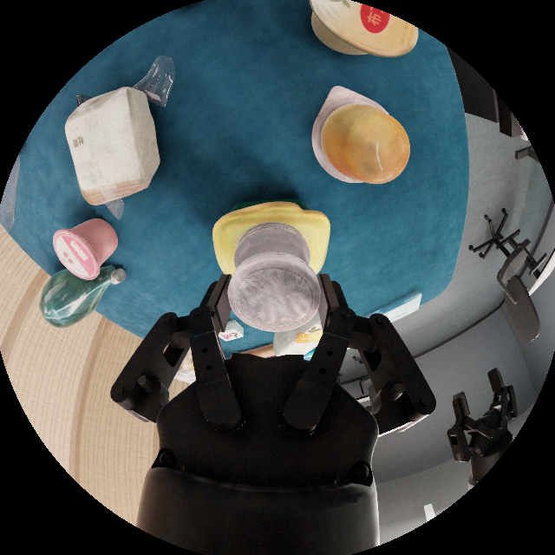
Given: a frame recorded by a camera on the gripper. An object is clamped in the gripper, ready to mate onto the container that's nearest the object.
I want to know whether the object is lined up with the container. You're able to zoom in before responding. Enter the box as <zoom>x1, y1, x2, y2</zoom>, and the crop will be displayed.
<zoom>220, 220, 360, 360</zoom>
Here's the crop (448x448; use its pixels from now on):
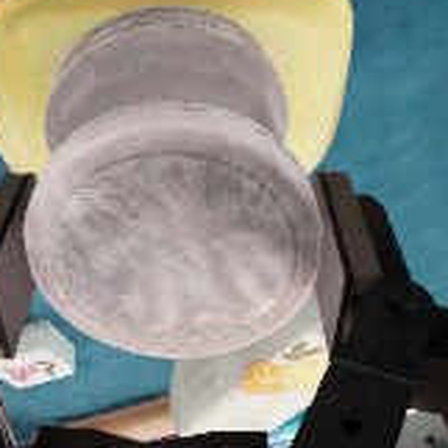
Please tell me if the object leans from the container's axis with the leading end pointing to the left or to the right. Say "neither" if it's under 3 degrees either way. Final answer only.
Right
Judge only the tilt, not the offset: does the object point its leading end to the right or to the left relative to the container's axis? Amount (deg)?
Right, 5.4 degrees
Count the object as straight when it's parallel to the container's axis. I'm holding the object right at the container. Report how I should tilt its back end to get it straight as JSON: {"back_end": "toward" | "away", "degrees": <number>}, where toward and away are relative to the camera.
{"back_end": "away", "degrees": 14.4}
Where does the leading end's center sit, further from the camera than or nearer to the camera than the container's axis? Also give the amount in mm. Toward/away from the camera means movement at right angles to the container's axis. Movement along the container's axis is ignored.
Nearer, 0.9 mm
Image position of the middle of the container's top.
(170, 155)
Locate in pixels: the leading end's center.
(174, 231)
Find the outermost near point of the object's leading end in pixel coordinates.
(166, 100)
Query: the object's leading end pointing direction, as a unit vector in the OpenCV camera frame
[0.03, -0.54, 0.84]
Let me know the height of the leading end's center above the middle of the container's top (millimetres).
24.5 mm
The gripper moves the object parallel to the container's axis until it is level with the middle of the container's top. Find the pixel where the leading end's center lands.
(167, 152)
